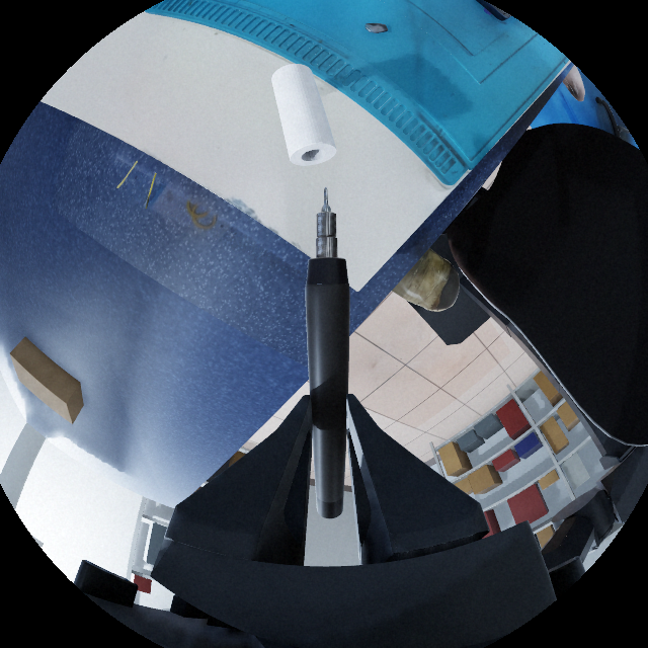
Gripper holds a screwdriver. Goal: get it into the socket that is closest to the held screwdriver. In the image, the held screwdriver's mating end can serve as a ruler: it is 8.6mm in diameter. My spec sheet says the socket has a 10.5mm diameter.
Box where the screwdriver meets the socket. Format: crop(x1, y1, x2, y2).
crop(240, 120, 400, 280)
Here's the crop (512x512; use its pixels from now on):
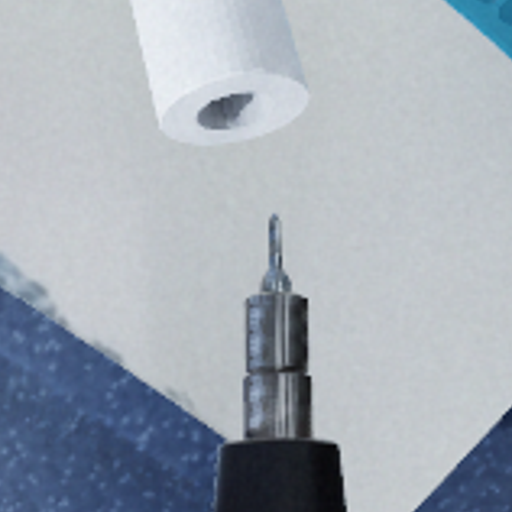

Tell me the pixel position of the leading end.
(274, 213)

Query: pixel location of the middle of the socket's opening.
(235, 111)

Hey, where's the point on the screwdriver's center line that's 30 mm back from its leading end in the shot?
(278, 441)

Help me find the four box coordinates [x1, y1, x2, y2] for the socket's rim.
[195, 92, 274, 130]

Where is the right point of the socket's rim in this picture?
(274, 102)

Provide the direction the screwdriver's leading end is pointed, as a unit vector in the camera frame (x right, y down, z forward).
[-0.02, -0.98, -0.21]

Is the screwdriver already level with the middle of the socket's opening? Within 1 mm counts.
no

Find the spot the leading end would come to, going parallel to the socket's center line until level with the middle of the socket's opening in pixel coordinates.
(248, 110)

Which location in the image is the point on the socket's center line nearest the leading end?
(261, 215)

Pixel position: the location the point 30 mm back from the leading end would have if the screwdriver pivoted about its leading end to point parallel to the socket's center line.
(326, 435)

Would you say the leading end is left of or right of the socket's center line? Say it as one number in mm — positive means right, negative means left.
2

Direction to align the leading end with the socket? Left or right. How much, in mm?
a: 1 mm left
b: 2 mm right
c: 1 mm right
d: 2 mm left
d

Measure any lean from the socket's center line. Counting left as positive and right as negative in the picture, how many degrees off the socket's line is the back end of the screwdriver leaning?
11°

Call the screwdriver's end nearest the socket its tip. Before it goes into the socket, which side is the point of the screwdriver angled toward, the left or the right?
It's angled toward the right.
